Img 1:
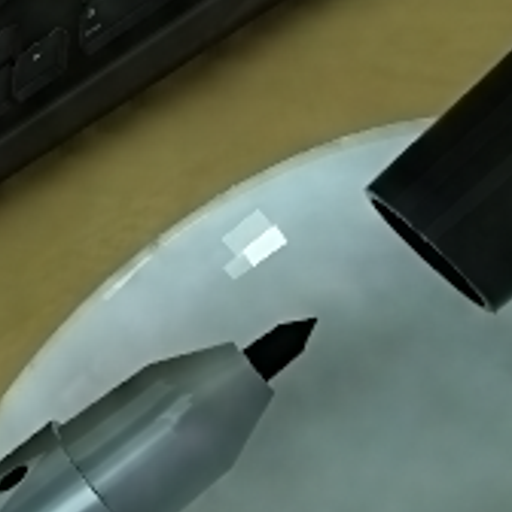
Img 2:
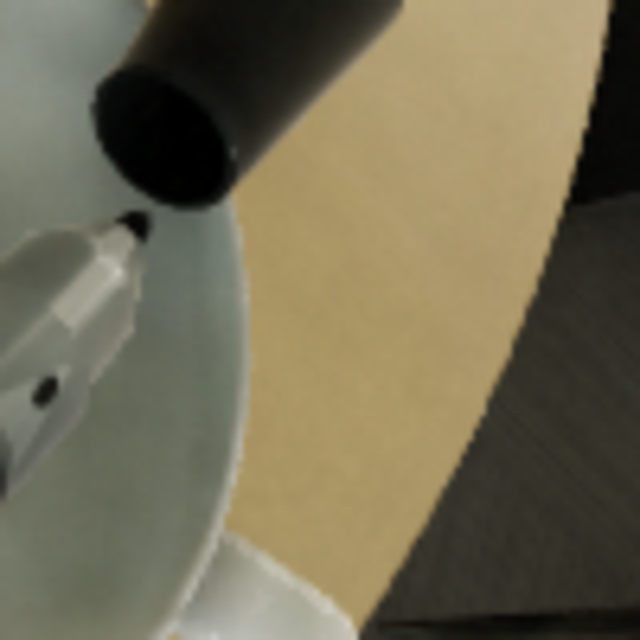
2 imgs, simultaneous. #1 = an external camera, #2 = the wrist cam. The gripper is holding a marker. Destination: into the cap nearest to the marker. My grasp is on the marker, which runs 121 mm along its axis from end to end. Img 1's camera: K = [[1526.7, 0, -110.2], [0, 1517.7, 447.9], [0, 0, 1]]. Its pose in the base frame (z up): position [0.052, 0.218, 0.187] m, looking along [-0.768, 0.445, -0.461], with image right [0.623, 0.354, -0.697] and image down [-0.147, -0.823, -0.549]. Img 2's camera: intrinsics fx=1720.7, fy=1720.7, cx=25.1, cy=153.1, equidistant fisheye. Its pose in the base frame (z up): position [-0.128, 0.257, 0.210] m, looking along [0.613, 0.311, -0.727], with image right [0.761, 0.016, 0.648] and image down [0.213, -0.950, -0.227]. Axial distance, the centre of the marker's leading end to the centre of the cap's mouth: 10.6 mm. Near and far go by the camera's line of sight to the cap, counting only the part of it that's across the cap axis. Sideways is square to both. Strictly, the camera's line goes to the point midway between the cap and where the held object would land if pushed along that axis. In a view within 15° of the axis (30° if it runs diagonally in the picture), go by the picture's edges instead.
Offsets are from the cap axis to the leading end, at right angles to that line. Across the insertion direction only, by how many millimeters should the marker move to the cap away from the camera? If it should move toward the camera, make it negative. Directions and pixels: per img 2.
+3.6 mm
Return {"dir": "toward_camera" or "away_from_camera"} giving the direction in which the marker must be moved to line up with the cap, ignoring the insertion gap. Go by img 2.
{"dir": "away_from_camera"}
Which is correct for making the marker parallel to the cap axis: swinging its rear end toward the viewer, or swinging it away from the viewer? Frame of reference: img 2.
away
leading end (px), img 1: (318, 316)
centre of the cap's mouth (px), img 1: (428, 251)
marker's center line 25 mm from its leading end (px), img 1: (95, 490)
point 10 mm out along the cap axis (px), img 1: (343, 331)
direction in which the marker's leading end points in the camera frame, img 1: [0.75, -0.62, -0.23]
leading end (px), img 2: (150, 210)
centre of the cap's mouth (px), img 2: (162, 140)
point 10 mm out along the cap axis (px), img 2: (106, 196)
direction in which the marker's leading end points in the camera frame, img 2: [0.52, -0.46, 0.72]
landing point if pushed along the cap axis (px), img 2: (209, 149)
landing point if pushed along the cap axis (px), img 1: (411, 229)
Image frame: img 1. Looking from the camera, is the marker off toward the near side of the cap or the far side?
Near side
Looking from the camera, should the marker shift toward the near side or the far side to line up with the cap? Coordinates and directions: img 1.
Far side
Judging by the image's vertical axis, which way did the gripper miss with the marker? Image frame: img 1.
Up
